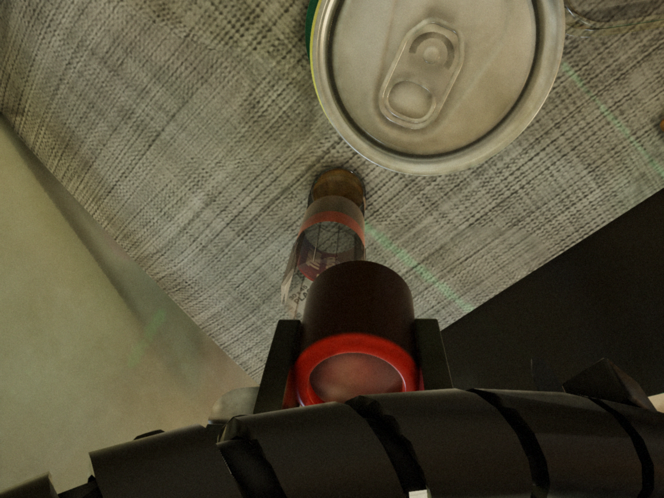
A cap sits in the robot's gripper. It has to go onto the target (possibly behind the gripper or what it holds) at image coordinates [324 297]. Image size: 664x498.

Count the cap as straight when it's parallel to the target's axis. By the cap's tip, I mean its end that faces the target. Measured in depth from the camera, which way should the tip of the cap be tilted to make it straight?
Away from the camera

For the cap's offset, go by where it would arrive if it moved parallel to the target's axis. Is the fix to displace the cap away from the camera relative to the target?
Yes

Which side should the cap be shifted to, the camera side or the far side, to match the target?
The far side, 1.4 mm.

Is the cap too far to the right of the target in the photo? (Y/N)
Y
